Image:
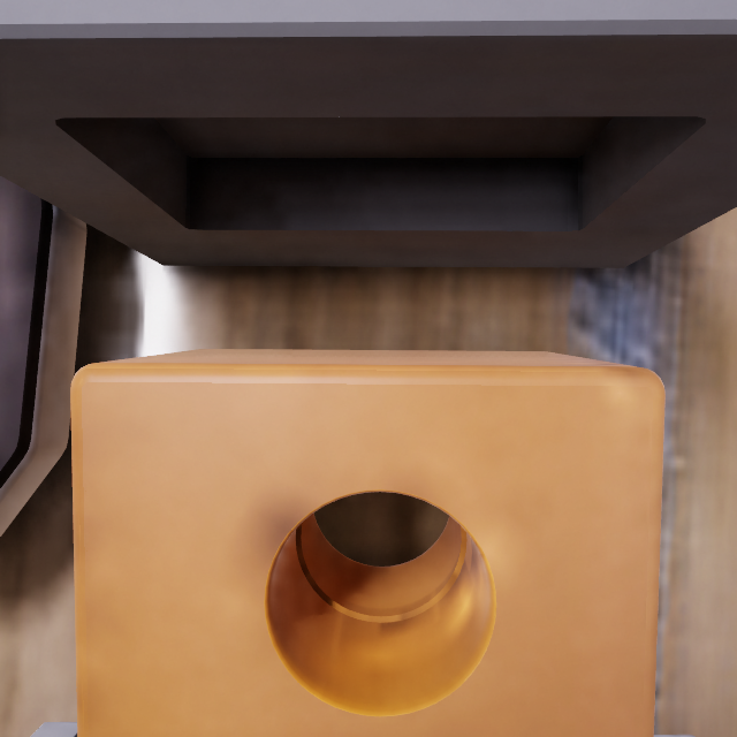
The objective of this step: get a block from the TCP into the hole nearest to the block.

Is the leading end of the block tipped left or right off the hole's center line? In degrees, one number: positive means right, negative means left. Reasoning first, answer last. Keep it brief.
Leading end at (369, 355)
30 mm back along its center line: (367, 611)
If it were straight, that would be at (366, 621)
The difference has a component of 1.1 px right
At about 8.69 px/mm, that's 1.1 / 8.69 = 0.1 mm
Its tail end leans asin(0.1 / 30) = 0° that way
Answer: 0
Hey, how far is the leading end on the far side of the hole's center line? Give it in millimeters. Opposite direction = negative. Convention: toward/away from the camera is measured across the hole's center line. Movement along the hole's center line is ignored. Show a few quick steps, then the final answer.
Leading end at (369, 355), hole at (379, 188)
Gap along the axis ≈ 18.7 mm
Pushed straight in, it lands at (371, 194)
Its miss has a component of 5.6 px to the far side
Scale that way ≈ 2.52 px/mm
Offset = 5.6 / 2.52 = 2.2 mm
Answer: 2.2
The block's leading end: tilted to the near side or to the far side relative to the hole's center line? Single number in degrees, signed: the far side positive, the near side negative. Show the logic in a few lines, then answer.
If it were straight, the block would be seen about 87° from end-on
It's seen about 93° from end-on
Its tail end leans 93 - 87 = 6° to the far side, so its leading end points to the near side
Answer: -6
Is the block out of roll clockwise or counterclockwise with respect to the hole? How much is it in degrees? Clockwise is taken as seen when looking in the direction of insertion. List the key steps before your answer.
Across its leading end, its midline runs from (141, 354) to (601, 357)
Matched to the hole, that would run from (142, 354) to (602, 357)
So it's rolled about 1° clockwise
Answer: 1° clockwise
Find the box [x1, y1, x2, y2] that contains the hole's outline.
[47, 116, 713, 231]
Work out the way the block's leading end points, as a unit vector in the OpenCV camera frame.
[0.01, -1.00, -0.06]
